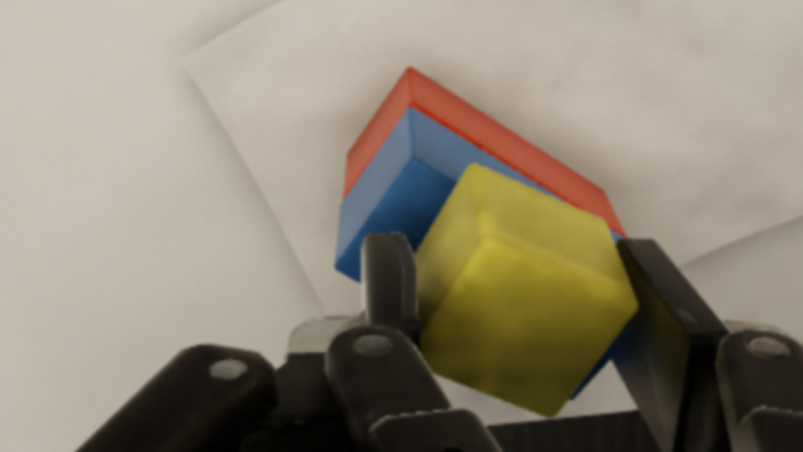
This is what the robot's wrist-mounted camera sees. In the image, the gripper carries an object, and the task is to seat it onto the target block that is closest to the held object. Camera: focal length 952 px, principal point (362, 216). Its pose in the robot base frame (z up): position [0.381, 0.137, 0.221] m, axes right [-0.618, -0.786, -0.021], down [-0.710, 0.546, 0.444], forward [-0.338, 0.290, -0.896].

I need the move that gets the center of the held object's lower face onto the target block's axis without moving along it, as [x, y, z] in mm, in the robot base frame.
[-8.4, 6.5, 0.0]
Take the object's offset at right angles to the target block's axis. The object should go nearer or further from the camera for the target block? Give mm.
Further, 10.3 mm.
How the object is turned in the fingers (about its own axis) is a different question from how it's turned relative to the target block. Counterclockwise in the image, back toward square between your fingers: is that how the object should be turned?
Yes
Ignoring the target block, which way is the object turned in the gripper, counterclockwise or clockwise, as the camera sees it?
It's turned clockwise in the gripper.
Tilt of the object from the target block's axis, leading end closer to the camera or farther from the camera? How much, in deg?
4° closer
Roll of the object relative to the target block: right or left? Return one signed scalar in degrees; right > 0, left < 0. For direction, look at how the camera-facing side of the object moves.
-7
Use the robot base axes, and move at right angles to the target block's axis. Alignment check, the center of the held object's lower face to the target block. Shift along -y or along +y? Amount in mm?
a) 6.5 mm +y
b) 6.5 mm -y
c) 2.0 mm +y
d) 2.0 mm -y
a
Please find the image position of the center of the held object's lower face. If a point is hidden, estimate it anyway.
(502, 246)
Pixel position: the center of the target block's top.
(497, 288)
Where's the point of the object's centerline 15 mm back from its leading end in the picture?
(512, 292)
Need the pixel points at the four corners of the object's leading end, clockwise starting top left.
(470, 157), (608, 218), (531, 326), (400, 273)
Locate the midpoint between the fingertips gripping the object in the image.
(505, 279)
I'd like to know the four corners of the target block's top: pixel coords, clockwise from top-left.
(412, 156), (662, 306), (572, 404), (330, 270)
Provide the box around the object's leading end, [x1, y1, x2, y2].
[400, 157, 608, 326]
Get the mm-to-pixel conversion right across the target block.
5.2
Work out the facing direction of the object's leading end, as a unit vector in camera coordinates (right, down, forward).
[0.01, -0.50, 0.86]
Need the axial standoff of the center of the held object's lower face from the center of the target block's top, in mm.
2.4
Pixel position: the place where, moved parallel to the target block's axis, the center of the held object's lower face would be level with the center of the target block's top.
(501, 240)
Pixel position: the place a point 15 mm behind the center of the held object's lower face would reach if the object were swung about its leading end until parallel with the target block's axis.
(511, 287)
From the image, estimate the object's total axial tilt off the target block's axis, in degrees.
4
